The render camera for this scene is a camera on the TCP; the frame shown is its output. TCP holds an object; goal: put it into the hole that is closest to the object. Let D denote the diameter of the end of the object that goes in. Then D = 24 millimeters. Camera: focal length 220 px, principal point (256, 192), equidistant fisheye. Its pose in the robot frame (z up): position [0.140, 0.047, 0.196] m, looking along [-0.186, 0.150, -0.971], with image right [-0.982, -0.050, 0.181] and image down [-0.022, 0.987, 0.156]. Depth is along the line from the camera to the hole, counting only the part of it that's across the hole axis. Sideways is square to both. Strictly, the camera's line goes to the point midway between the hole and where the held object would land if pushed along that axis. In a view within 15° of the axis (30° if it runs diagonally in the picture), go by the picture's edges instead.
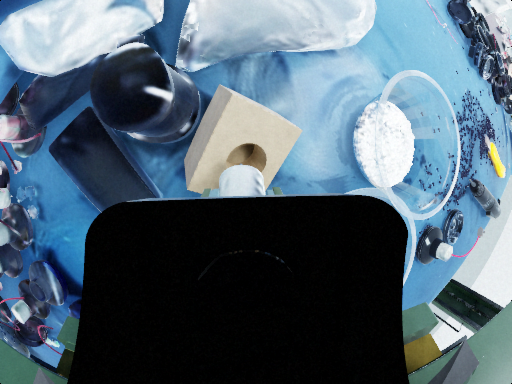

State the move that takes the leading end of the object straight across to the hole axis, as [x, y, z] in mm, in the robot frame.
[-4.0, -0.6, -0.5]

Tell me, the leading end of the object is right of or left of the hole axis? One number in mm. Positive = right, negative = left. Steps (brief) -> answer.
Leading end at (240, 164), hole at (246, 162)
Gap along the axis ≈ 1.5 mm
Pushed straight in, it lands at (240, 163)
Its miss has a component of 6.0 px left
Scale that way ≈ 1.69 px/mm
Offset = 6.0 / 1.69 = 3.6 mm
Answer: -3.6

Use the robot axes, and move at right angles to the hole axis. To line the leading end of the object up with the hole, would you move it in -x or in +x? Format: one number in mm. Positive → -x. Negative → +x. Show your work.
Move right ≈ 3.6 mm, along [-0.83, -0.55, 0.09]
Move away from the camera ≈ 1.9 mm, along [-0.53, 0.72, -0.45]
x: 3.6 × -0.83 + 1.9 × -0.53 = -4.0 mm
Answer: 4.0

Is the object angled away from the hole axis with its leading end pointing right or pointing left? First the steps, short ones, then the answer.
Leading end at (240, 164)
20 mm back along its center line: (241, 189)
If it were straight, that would be at (251, 182)
The difference has a component of 11.8 px left
At about 1.94 px/mm, that's 11.8 / 1.94 = 6.1 mm
Its rear end leans asin(6.1 / 20) = 18° that way, so its leading end points right
Answer: Right

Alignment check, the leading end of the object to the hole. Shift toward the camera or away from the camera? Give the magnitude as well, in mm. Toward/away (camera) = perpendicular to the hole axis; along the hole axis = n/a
1.9 mm away

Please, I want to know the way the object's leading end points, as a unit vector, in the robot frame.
[-0.04, -0.63, -0.78]

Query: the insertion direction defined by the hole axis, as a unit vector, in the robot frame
[0.18, -0.42, -0.89]

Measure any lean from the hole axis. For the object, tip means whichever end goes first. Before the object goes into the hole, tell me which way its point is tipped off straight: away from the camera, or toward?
Toward

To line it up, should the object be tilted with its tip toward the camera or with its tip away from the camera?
Tilt it 5° with its tip away from the camera.
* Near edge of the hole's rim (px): (237, 146)
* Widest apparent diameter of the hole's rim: 43 px
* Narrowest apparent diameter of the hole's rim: 36 px
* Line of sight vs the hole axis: 32°
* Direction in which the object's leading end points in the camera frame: [-0.07, -0.74, 0.67]
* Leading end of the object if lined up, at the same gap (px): (247, 163)
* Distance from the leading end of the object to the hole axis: 4.0 mm
